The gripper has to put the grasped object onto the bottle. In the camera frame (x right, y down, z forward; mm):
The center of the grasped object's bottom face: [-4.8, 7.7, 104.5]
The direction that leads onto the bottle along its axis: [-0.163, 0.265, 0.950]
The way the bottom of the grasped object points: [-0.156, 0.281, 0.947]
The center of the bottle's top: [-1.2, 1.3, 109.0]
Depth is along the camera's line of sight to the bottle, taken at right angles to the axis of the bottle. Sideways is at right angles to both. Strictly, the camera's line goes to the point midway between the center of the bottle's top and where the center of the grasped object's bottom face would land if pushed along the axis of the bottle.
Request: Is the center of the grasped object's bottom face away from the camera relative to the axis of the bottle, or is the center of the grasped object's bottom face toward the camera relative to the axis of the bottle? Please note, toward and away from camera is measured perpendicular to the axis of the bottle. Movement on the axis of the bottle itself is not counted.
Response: toward

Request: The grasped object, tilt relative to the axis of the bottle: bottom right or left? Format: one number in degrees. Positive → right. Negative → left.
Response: 1

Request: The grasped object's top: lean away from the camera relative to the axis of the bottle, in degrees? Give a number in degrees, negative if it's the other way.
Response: 1
